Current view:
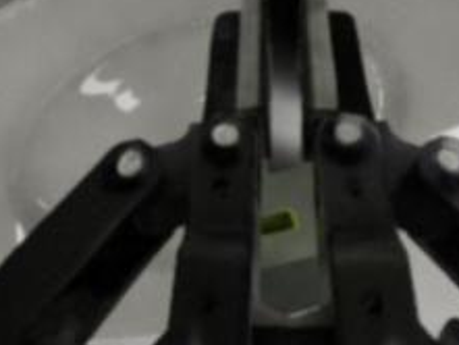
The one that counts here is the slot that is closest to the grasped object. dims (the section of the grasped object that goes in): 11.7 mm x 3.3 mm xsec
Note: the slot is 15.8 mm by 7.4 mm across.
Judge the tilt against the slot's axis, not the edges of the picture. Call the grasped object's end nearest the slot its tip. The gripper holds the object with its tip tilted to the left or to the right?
The tip is tilted to the right.

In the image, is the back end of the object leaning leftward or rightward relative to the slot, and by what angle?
Leftward, 7°

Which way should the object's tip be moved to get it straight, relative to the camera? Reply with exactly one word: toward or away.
toward

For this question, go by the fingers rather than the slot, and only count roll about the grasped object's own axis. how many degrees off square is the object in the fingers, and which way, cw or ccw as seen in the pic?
14° ccw

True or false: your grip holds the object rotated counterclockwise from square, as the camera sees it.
True
